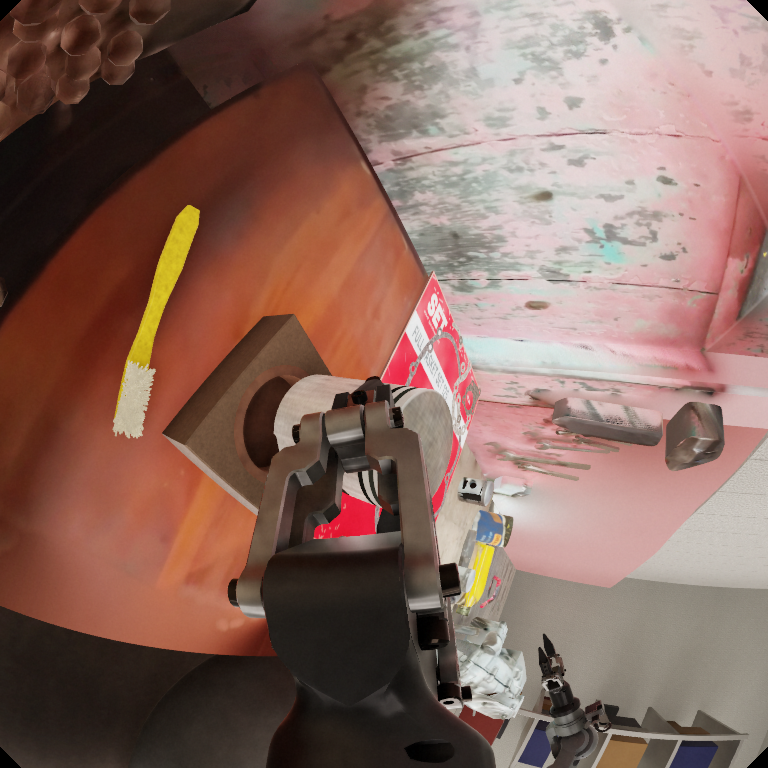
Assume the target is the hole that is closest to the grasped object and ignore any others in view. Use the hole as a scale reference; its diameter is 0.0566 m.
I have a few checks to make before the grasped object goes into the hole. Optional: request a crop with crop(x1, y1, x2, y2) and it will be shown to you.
crop(160, 240, 460, 540)
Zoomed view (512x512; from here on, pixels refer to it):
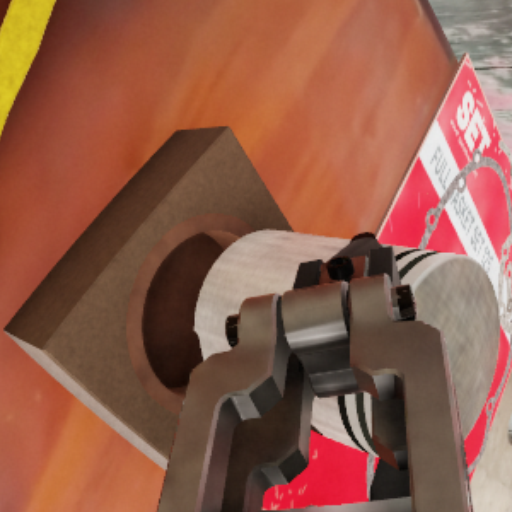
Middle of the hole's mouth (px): (212, 317)
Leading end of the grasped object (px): (265, 316)
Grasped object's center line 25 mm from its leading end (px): (321, 332)
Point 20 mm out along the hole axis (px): (255, 327)
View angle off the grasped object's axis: 43°
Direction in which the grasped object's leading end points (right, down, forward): [-0.78, -0.10, 0.61]
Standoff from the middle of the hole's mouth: 15.6 mm
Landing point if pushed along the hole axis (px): (233, 309)
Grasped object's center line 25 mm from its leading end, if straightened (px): (325, 329)
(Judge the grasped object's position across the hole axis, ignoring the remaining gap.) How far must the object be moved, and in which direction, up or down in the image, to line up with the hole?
4.0 mm down
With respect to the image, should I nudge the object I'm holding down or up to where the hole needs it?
down
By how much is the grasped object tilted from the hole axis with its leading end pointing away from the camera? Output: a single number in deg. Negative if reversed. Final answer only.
4
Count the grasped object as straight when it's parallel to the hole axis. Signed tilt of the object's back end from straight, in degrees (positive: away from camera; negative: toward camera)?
-4°
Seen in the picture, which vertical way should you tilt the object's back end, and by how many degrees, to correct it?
Up, 3°
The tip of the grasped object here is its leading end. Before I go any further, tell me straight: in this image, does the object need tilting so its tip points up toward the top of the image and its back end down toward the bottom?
No
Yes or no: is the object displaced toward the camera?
No
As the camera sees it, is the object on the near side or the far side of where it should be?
the far side
